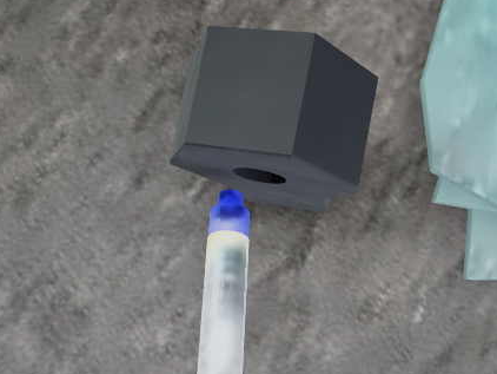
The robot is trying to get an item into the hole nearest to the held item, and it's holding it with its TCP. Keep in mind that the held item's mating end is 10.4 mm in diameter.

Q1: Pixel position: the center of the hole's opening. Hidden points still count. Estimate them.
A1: (259,176)
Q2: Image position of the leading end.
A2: (230,195)
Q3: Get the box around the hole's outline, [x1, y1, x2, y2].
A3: [232, 167, 286, 183]
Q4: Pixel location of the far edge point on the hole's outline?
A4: (257,181)
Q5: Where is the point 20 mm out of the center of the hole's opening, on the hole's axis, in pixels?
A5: (244,249)
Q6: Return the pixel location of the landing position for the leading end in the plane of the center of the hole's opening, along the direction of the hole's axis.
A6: (235,173)
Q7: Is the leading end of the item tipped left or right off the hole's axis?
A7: Left
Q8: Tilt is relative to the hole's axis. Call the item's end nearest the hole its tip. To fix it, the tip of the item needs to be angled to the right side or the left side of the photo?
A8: It needs to be angled to the right side.
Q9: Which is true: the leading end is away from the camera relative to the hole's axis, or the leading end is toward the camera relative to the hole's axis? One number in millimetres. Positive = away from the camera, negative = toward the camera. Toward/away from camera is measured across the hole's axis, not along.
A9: 2.8
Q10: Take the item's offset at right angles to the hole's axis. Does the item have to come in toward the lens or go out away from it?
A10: in
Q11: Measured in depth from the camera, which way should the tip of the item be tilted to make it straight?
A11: Toward the camera
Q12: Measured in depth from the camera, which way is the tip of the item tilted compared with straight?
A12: Away from the camera
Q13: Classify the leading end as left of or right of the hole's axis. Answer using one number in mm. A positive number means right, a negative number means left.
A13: -6.5
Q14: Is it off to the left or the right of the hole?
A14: left
